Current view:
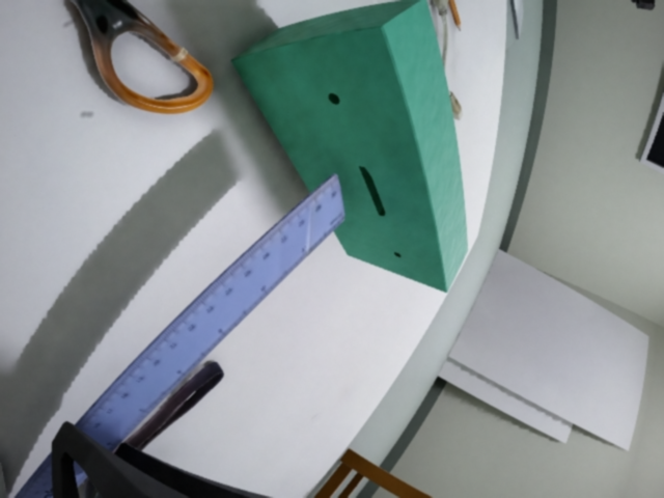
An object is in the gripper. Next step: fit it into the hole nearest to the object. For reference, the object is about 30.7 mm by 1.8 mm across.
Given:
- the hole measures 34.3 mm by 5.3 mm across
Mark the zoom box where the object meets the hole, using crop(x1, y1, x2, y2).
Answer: crop(110, 60, 490, 440)
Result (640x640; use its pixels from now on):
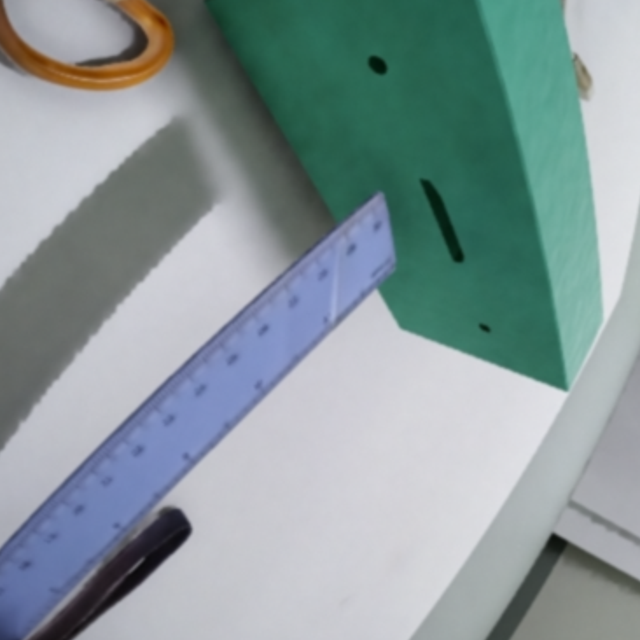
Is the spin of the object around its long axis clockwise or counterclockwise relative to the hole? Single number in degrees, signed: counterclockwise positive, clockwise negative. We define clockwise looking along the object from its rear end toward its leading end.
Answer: -11
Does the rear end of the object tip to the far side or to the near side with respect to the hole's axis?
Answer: Near side
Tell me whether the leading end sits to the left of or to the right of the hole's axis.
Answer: Left
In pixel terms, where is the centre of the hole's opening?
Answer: (444,224)
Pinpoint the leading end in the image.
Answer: (390,229)
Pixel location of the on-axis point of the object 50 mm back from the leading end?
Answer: (257,354)
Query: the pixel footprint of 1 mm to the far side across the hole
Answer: 1.8
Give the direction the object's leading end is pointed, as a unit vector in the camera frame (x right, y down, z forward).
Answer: [0.66, -0.66, 0.36]
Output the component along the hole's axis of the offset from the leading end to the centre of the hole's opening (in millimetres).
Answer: 12.4 mm
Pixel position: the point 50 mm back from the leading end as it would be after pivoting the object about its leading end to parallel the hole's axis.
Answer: (280,375)
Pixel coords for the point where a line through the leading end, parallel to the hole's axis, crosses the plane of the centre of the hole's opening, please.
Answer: (414,199)
